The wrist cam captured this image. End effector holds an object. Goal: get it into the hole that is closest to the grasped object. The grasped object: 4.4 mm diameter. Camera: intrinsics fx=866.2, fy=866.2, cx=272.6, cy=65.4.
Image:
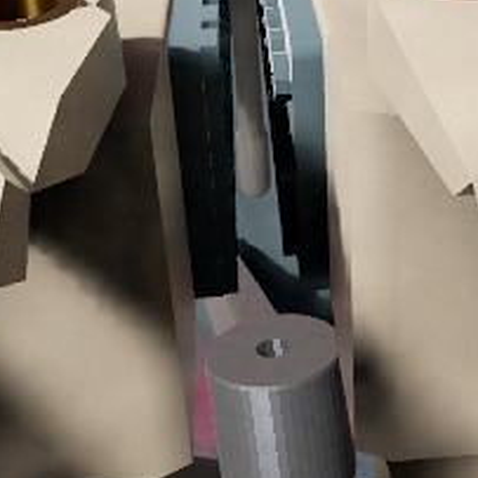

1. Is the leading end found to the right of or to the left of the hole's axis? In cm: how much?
0.1 cm right
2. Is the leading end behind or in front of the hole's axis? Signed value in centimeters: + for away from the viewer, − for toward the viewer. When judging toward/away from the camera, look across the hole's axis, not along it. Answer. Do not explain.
0.0
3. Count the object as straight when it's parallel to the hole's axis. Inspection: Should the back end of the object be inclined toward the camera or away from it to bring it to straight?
The back end should be inclined 15° away from the camera.
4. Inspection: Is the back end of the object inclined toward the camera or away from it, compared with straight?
The back end is inclined 15° toward the camera.
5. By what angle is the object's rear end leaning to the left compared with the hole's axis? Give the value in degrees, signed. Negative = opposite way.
-3
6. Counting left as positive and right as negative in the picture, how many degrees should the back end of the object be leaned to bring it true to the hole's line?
3°
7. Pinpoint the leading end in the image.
[256, 190]
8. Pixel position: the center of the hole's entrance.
[273, 347]
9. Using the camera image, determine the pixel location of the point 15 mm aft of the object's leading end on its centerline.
[249, 94]
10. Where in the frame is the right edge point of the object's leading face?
[272, 188]
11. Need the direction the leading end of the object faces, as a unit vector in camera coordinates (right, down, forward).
[0.05, 0.89, 0.45]
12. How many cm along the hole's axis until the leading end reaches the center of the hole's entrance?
2.4 cm
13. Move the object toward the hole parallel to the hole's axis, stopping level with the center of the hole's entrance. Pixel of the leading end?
[277, 347]
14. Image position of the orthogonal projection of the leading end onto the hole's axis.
[252, 190]
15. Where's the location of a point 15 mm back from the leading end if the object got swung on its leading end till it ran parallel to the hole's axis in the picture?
[242, 84]
